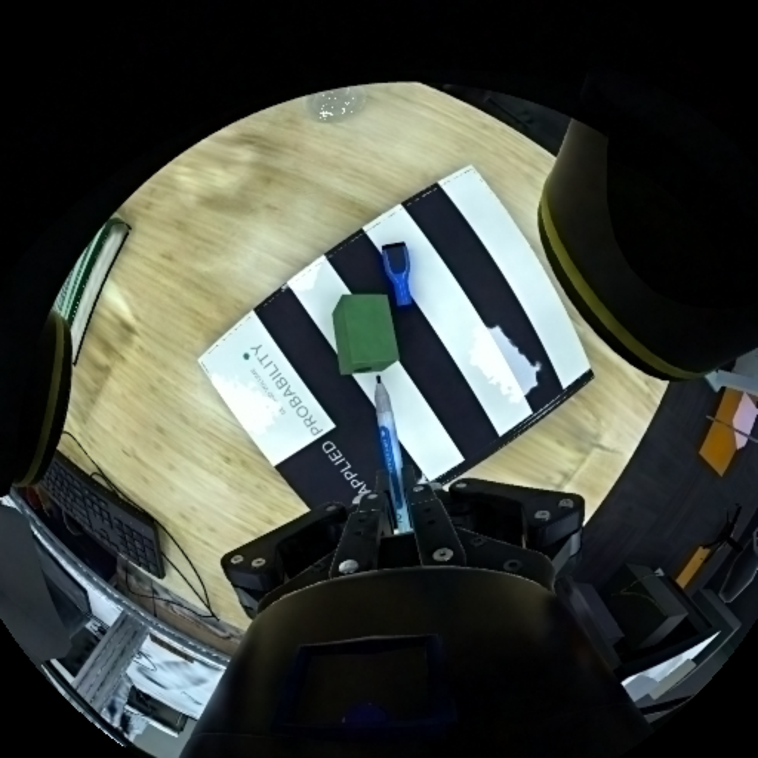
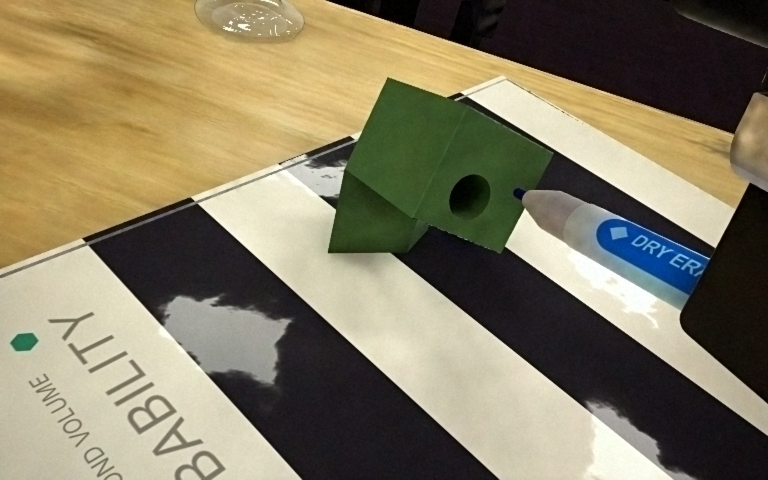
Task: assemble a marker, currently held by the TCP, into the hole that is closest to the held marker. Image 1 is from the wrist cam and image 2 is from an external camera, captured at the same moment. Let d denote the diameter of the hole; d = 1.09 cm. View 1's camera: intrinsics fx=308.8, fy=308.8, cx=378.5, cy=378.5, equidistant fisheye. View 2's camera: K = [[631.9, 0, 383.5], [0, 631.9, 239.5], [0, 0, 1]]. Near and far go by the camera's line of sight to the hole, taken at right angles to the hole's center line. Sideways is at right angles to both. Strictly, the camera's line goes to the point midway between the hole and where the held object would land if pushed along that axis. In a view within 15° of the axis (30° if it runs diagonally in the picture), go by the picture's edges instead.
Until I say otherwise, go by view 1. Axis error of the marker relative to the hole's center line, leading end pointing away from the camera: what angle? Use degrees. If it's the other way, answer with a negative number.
-1
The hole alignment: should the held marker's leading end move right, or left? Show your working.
Leading end at [377, 375], hole at [362, 369]
Gap along the axis ≈ 5.3 mm
Pushed straight in, it lands at [376, 366]
Its miss has a component of 13.8 px right
Scale that way ≈ 1.69 px/mm
Offset = 13.8 / 1.69 = 8.2 mm
Answer: Left
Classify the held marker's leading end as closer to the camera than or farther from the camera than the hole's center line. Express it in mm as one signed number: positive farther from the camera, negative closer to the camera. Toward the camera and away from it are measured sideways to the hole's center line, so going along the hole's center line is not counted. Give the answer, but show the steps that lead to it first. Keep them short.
View 1: leading end at [377, 375], hole at [362, 369]
View 2: leading end at [515, 191], hole at [470, 197]
Let g be the gap along the axis, d the offset away from view 1's camera, and s the offset to the right in view 1
s ≈ 8.2 mm
In view 1 it looks 4.5 mm out along the axis: 0.98 g + 0.21 d = 4.5
In view 2 it looks -6.2 mm across the axis (down is positive): 0.9 d - 0.43 s = -6.2
Solving: g = 5.2 mm, d = -3.0 mm
Answer: -3.0
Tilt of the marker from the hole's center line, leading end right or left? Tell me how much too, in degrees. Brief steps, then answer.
Leading end at [377, 375]
50 mm back along its center line: [393, 459]
If it were straight, that would be at [392, 460]
The difference has a component of 1.1 px right
At about 1.75 px/mm, that's 1.1 / 1.75 = 0.6 mm
Its tail end leans asin(0.6 / 50) = 1° that way, so its leading end points left
Answer: Left, 1°
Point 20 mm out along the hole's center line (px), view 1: [368, 402]
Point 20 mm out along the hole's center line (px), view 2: [522, 227]
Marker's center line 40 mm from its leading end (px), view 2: [654, 263]
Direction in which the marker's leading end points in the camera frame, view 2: [-0.42, -0.37, 0.83]
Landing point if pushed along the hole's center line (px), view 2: [502, 184]
